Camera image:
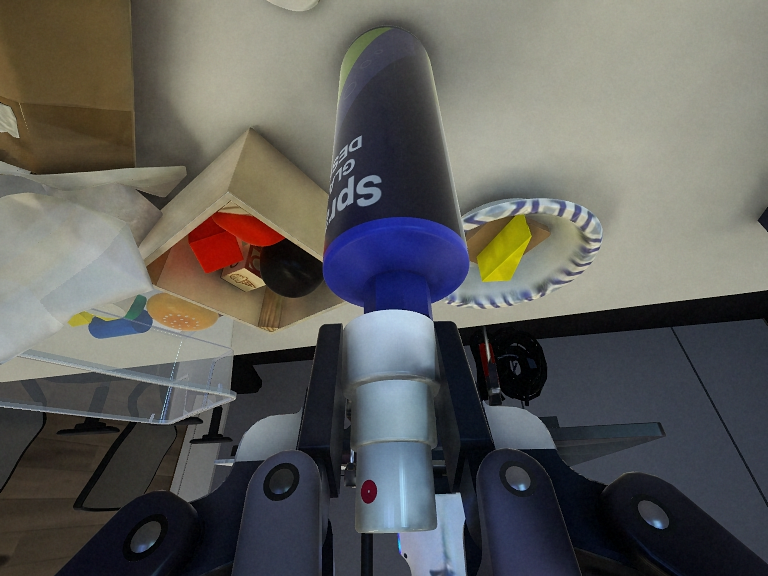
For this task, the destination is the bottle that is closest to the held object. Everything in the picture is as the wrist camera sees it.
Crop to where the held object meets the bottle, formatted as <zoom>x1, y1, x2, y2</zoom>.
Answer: <zoom>190, 200, 560, 570</zoom>
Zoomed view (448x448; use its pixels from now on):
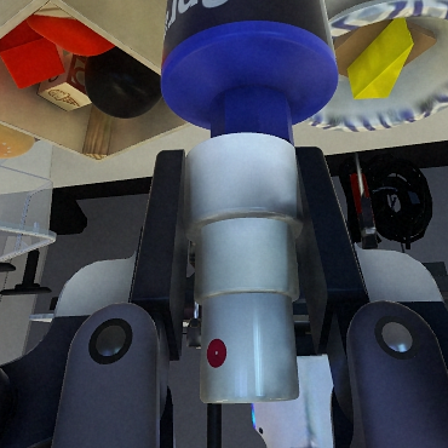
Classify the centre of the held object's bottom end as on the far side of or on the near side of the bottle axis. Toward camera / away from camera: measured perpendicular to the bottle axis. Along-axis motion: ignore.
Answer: near side
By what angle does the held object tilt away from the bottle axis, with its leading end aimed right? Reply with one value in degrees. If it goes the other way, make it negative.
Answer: -1
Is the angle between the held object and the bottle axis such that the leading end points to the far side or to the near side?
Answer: far side
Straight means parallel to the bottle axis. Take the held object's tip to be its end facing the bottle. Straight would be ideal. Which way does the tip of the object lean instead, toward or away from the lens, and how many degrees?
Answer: Away from the lens, 2°
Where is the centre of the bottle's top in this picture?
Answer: (253, 152)
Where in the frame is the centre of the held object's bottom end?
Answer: (241, 160)
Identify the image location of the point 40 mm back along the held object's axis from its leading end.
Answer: (251, 354)
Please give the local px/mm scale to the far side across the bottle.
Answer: 1.7
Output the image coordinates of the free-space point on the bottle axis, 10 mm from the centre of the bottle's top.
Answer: (255, 189)
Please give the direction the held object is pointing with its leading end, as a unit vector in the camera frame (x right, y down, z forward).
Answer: [-0.03, -0.82, 0.57]
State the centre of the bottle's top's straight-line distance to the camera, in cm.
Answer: 10.5 cm
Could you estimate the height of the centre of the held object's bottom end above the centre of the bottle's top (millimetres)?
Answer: 5 mm
